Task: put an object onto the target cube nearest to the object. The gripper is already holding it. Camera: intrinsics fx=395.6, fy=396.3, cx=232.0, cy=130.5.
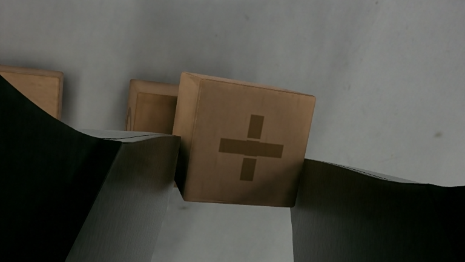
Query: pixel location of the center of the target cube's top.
(180, 144)

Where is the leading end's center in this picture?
(220, 125)

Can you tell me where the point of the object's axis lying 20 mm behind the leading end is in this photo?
(239, 139)

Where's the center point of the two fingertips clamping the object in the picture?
(236, 156)

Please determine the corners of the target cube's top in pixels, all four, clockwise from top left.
(137, 91), (233, 102), (218, 190), (126, 187)

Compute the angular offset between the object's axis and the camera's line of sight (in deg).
18.2

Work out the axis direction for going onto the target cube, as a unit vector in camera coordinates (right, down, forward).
[-0.31, -0.26, 0.91]

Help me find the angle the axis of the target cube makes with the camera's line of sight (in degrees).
20.5

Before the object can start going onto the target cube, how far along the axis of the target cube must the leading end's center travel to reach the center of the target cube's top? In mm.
3 mm

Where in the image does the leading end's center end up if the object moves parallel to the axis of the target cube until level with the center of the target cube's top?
(218, 123)

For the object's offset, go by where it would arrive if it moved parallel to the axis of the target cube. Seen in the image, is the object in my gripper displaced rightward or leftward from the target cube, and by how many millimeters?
Rightward, 12 mm

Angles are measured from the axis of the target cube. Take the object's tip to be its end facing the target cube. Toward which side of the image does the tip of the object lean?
Right

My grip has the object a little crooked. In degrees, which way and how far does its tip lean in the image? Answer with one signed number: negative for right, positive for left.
-1.9°

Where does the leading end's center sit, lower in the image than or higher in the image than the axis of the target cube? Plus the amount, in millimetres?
6 mm higher

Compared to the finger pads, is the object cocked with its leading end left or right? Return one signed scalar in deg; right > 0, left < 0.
-16.8

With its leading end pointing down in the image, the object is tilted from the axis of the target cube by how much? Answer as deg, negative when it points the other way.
4.1

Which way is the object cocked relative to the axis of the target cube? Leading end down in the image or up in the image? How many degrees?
4.1° down

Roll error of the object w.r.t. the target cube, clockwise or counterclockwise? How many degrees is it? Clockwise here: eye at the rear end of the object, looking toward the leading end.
1.2° clockwise

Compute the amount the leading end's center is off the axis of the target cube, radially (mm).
14
